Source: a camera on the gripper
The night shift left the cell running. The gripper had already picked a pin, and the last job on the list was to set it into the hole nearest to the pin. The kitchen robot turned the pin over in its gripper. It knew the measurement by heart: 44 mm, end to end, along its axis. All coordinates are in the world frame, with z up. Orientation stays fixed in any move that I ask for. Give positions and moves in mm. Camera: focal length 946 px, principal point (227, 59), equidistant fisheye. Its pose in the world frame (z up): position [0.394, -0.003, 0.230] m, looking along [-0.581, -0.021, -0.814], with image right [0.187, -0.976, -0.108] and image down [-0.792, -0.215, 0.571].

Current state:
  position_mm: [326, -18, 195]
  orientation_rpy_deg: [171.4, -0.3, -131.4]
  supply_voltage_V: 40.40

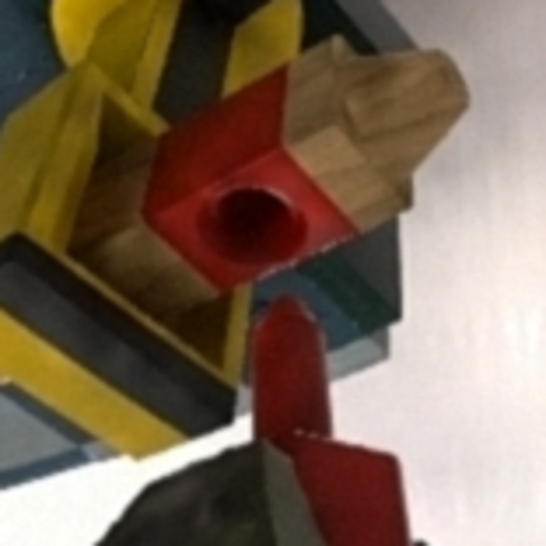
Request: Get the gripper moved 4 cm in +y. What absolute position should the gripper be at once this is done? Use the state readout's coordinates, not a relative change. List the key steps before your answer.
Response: Now at [326, -18, 195]
Move by [0, 40, 0]
x: 326 + 0 = 326
y: -18 + 40 = 22
z: 195 + 0 = 195
So: [326, 22, 195]
